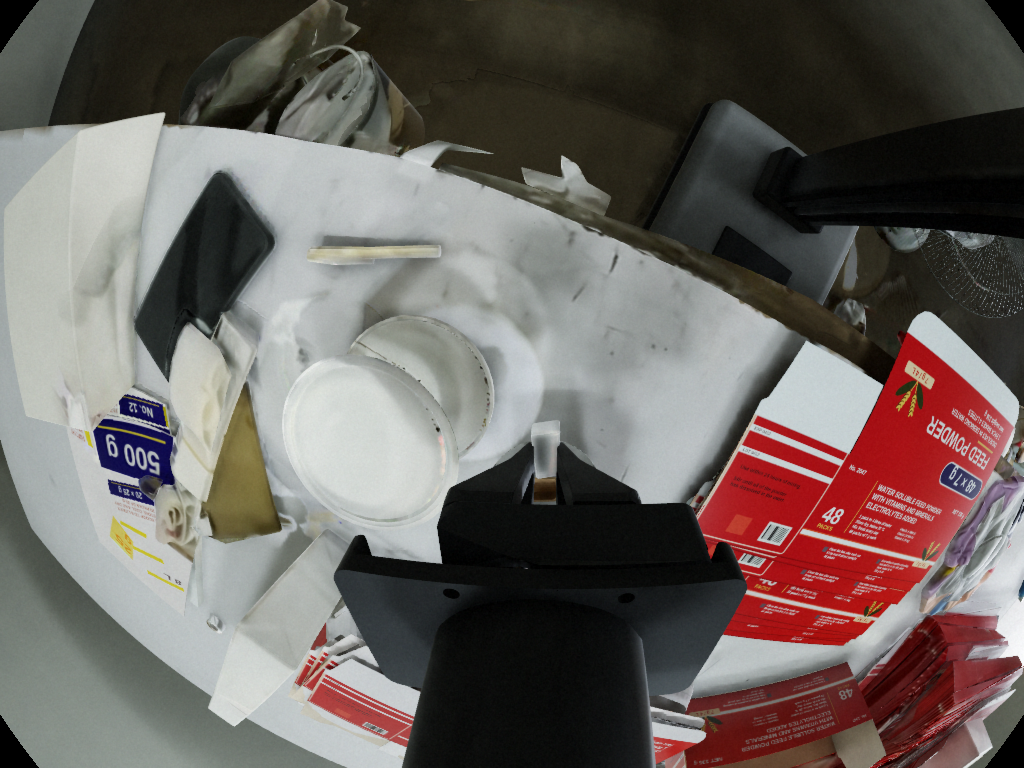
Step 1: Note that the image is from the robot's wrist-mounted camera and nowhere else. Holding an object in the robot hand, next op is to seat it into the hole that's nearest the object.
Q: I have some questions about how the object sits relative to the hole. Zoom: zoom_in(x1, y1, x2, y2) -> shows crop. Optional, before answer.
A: zoom_in(500, 420, 610, 530)
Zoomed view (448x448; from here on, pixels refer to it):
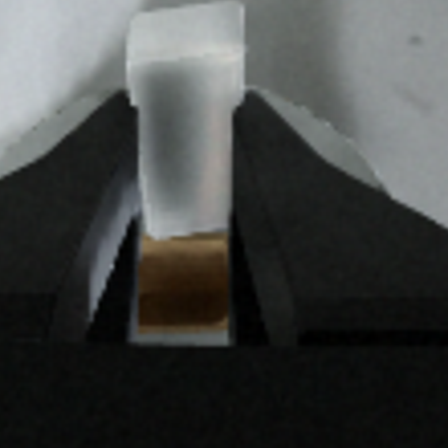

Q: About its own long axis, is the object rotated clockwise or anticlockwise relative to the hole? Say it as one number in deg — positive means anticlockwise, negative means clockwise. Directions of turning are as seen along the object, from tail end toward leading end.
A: 2

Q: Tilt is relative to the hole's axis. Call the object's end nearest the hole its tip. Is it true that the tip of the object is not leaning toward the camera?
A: No

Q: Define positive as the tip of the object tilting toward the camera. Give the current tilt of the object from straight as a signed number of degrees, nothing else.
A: 21

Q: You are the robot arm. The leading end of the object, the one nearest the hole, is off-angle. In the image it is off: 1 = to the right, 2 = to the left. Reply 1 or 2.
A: 2

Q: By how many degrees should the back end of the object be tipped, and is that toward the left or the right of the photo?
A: 4°, toward the left.
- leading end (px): [187, 214]
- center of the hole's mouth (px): [176, 283]
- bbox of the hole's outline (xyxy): [121, 240, 229, 325]
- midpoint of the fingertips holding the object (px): [186, 139]
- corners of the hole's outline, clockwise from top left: [125, 241], [229, 240], [228, 325], [121, 325]
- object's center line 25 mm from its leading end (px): [182, 40]
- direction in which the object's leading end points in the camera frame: [0.07, 0.86, 0.51]
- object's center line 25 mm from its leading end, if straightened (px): [175, 109]
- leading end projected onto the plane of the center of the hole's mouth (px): [195, 277]
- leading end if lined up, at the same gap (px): [167, 220]
